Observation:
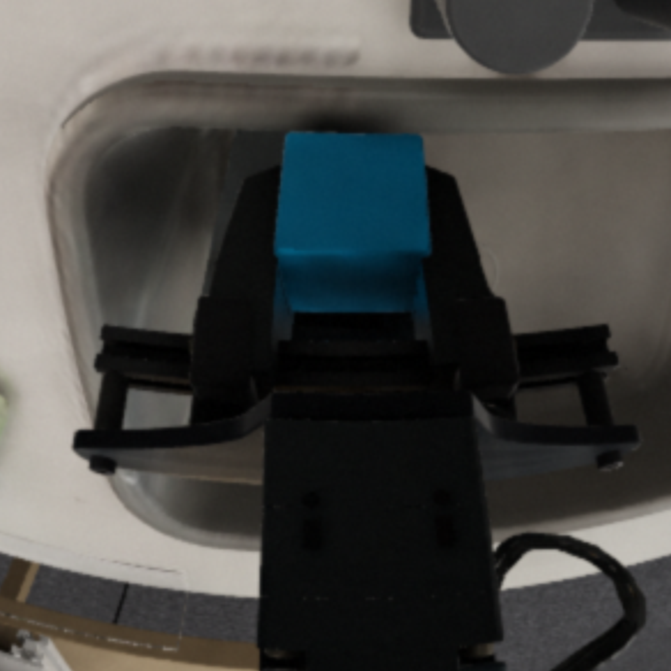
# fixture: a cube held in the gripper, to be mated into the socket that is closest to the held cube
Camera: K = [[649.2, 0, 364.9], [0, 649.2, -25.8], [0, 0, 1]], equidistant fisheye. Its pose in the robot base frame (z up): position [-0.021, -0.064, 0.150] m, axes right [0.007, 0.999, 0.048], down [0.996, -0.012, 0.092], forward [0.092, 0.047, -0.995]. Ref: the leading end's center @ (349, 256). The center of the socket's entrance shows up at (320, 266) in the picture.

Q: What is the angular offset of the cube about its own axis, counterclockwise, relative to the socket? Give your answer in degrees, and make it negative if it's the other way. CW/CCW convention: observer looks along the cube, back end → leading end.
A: 0.8
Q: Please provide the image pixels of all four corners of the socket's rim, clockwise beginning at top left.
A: (259, 207), (388, 215), (390, 331), (242, 321)
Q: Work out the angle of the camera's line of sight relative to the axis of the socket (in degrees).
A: 32.2°
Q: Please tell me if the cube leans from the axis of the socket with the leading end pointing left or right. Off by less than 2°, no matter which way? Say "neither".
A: neither
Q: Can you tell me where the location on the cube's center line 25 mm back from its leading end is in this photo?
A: (355, 202)
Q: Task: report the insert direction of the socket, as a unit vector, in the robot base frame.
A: [0.89, -0.06, -0.45]
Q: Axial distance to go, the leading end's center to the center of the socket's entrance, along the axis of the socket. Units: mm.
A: 6.4 mm
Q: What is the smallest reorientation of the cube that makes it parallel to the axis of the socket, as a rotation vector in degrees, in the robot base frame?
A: [-1, -6, -1]
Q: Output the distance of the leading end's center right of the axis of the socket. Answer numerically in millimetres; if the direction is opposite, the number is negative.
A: 6.9
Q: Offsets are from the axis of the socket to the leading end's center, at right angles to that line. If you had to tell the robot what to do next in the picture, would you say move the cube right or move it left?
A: I'd say move it left.
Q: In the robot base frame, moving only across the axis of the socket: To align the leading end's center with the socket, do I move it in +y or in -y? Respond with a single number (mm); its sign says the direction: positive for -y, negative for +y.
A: 6.8
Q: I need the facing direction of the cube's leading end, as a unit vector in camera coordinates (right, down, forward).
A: [-0.06, 0.79, 0.61]
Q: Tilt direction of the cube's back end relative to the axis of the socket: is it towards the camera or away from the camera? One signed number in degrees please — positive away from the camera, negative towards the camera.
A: -5.7
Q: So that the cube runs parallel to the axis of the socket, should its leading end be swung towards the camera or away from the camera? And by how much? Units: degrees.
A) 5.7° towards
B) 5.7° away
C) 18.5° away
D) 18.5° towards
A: A
